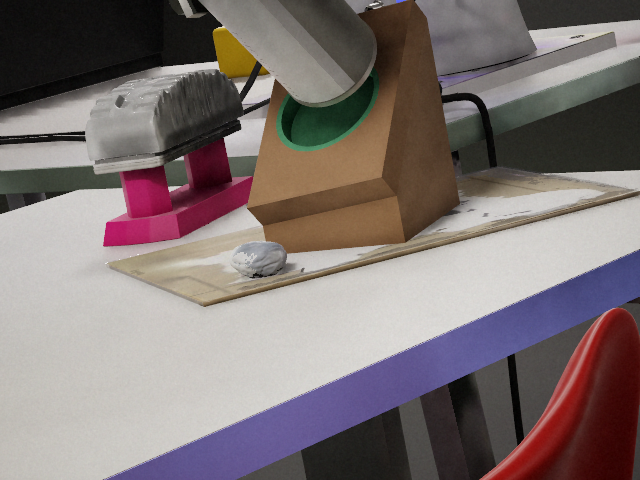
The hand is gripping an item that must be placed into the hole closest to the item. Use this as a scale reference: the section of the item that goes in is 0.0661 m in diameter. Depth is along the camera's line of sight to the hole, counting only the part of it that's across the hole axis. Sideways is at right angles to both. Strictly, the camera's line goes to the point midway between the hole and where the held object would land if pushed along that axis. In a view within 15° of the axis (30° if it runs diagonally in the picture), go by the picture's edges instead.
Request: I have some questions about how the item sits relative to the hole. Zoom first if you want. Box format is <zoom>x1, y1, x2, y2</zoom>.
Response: <zoom>230, 0, 460, 230</zoom>
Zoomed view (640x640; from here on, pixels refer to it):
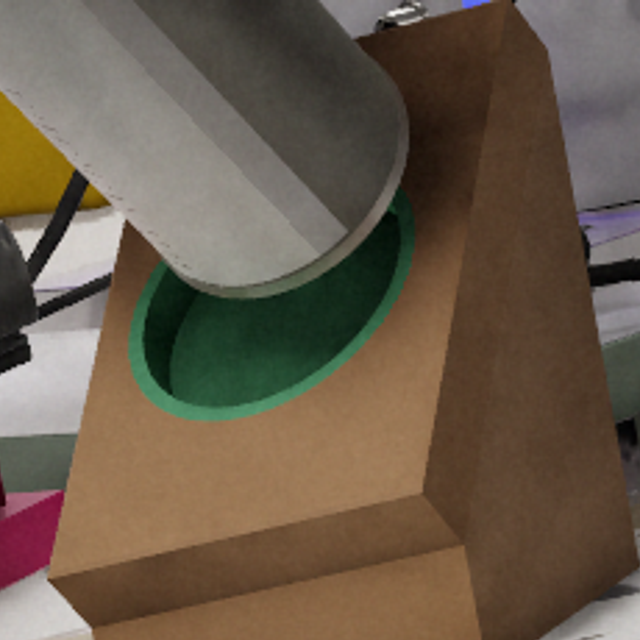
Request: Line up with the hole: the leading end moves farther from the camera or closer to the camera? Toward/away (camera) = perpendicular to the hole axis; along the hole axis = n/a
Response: closer
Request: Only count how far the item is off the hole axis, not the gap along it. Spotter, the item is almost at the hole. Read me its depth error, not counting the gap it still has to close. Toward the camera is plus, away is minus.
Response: -10.5 mm
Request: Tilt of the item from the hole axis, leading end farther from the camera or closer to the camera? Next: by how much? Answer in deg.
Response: farther, 9.8°
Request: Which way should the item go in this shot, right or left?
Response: It should go left.
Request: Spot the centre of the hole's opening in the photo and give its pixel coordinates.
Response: (270, 288)
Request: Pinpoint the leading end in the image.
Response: (278, 170)
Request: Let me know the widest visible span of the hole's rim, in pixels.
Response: 296 px
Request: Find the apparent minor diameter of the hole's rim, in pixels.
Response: 184 px
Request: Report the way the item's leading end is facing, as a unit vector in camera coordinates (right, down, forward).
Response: [0.47, 0.43, 0.77]
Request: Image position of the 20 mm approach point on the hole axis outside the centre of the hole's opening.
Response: (226, 234)
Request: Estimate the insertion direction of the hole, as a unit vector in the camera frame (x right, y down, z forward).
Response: [0.50, 0.57, 0.66]
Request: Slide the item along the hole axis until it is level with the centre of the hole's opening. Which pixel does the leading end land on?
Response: (314, 215)
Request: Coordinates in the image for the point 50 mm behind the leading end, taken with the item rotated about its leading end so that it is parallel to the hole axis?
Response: (167, 31)
